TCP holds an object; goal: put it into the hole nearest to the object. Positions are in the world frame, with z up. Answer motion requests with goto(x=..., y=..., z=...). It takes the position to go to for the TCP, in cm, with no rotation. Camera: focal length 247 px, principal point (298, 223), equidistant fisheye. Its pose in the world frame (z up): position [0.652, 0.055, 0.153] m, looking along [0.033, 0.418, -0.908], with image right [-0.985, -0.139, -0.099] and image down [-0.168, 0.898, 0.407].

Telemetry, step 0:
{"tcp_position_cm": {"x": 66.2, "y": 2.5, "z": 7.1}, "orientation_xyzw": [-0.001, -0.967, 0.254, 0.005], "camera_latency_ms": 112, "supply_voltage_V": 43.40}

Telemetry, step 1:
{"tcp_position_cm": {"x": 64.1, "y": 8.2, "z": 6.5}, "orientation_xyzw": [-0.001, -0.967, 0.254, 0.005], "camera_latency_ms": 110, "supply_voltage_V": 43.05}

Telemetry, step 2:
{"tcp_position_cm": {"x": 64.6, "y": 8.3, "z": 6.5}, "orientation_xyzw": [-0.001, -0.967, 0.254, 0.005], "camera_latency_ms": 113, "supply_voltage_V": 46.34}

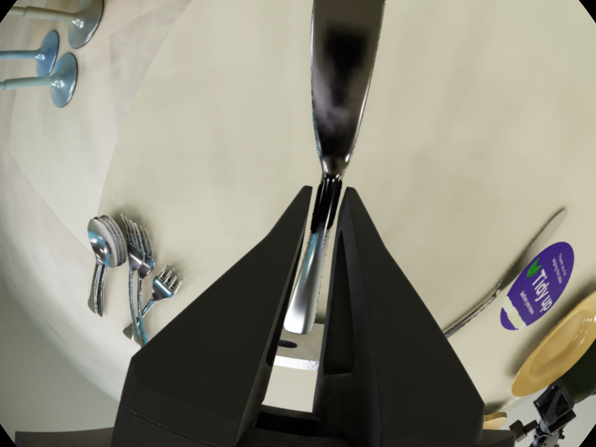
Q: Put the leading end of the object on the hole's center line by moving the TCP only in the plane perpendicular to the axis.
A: goto(x=65.2, y=8.2, z=6.1)
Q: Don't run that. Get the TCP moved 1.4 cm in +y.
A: goto(x=64.6, y=9.7, z=6.5)
